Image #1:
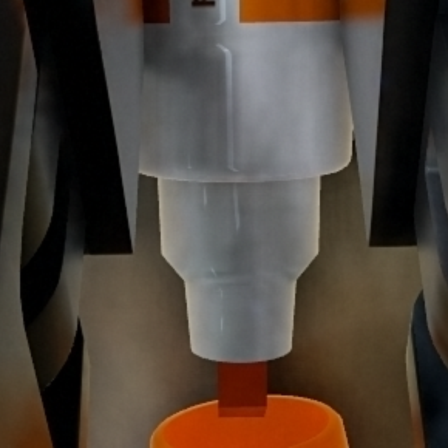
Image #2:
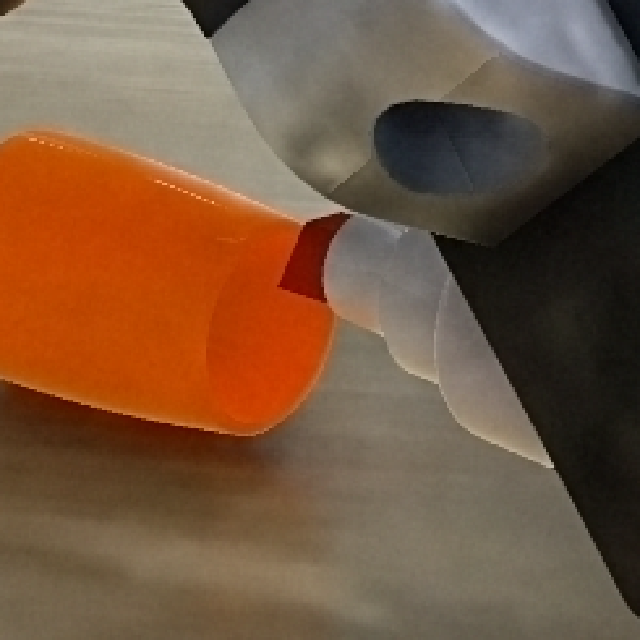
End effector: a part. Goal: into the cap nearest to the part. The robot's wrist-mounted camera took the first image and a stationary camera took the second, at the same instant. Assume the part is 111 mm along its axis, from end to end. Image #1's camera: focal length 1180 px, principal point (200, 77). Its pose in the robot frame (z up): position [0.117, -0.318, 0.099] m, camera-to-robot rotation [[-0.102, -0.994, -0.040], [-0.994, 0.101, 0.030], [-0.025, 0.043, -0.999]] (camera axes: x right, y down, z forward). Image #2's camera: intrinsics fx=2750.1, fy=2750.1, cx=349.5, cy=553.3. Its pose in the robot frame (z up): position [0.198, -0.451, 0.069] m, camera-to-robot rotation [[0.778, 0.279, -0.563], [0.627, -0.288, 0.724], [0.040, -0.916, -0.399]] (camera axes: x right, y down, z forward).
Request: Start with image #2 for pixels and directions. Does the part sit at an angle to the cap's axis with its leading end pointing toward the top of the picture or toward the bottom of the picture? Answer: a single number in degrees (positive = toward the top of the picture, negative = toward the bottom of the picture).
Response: +1
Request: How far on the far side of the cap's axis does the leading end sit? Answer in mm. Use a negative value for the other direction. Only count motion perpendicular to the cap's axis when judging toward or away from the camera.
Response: -1.9
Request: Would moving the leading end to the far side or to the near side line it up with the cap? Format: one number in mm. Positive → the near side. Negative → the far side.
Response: -1.9
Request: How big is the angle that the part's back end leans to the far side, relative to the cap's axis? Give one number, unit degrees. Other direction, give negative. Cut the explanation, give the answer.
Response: -5
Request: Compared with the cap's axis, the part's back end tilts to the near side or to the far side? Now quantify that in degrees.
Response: 5° to the near side
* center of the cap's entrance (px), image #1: (245, 425)
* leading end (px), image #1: (241, 424)
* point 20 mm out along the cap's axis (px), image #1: (219, 169)
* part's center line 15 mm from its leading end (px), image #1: (239, 220)
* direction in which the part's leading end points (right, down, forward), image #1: [0.02, 1.00, 0.06]
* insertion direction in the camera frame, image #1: [0.10, 0.99, 0.04]
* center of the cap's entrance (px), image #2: (270, 329)
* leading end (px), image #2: (295, 260)
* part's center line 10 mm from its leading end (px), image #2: (407, 294)
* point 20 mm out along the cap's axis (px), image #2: (511, 402)
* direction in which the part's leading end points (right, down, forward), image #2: [-0.72, -0.29, 0.63]
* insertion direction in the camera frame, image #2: [-0.78, -0.28, 0.56]
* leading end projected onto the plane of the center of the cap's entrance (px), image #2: (273, 253)
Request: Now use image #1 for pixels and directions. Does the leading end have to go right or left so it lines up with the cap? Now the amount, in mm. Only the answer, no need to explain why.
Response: 0.3 mm right
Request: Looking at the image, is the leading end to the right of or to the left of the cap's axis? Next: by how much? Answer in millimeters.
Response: 0.3 mm left
